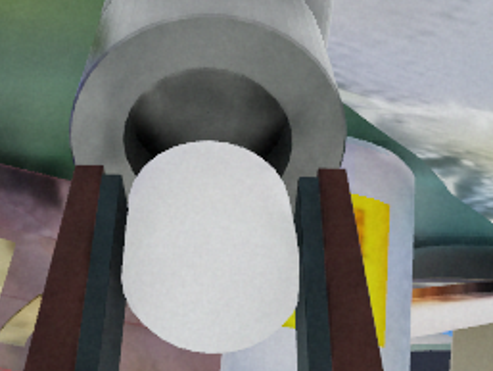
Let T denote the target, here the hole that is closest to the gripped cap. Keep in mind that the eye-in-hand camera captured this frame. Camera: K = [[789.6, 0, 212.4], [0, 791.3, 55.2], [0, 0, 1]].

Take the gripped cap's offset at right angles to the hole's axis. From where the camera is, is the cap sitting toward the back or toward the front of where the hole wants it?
back
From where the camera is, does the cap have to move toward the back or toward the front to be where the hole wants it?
front
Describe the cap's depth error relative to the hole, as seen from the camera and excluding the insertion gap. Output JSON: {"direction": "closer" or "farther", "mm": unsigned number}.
{"direction": "farther", "mm": 7}
